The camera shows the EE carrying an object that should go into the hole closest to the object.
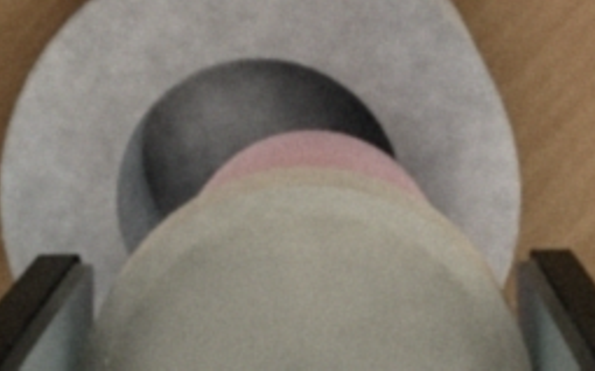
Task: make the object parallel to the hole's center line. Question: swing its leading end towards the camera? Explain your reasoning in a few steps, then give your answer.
If it were straight, the object would be seen about 27° from end-on
It's seen about 21° from end-on
Its tail end leans 27 - 21 = 6° towards the camera, so its leading end points away from the camera
=> yes

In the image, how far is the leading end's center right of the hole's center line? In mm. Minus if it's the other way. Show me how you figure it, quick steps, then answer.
Leading end at (311, 263), hole at (259, 199)
Gap along the axis ≈ 6.3 mm
Pushed straight in, it lands at (312, 245)
Its miss has a component of 58.2 px right
Scale that way ≈ 5.72 px/mm
Offset = 58.2 / 5.72 = 10.2 mm
=> 10.2

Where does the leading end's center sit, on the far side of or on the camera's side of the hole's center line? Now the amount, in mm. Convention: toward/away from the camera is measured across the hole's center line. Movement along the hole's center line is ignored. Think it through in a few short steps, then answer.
Leading end at (311, 263), hole at (259, 199)
Gap along the axis ≈ 6.3 mm
Pushed straight in, it lands at (312, 245)
Its miss has a component of 39.2 px away from the camera
Scale that way ≈ 5.62 px/mm
Offset = 39.2 / 5.62 = 7.0 mm
=> far side, 7.0 mm
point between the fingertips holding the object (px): (306, 367)
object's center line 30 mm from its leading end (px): (307, 346)
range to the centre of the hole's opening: 18.9 cm
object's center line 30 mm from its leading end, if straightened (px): (305, 368)
